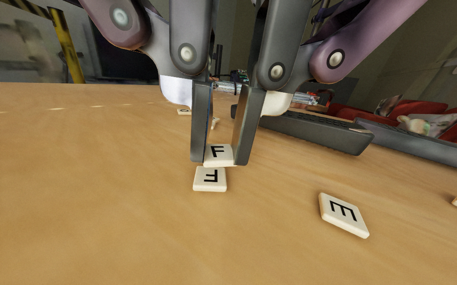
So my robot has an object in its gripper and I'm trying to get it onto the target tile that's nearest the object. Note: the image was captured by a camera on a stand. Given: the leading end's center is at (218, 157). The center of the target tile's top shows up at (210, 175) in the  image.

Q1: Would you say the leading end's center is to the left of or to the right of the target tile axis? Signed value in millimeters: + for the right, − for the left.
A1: 3.1

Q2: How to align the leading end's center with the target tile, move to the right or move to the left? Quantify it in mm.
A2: 3.1 mm left

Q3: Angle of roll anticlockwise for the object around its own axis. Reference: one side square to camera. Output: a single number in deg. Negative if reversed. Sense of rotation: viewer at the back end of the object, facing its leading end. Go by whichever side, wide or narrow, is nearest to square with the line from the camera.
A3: 16

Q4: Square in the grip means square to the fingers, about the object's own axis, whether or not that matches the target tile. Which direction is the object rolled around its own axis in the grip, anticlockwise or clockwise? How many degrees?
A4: 13 degrees anticlockwise

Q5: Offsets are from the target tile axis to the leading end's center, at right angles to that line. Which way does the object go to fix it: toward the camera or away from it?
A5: Toward the camera, 1.8 mm.

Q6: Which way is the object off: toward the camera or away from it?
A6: Away from the camera, 1.8 mm.

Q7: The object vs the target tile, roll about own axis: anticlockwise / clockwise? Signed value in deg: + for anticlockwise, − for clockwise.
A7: 10
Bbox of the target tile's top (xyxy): [192, 164, 227, 187]
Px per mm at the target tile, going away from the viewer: 1.1
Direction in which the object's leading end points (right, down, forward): [-0.15, 0.87, 0.47]

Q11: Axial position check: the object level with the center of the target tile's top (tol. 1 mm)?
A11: No
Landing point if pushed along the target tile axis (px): (216, 173)
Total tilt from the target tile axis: 2 degrees
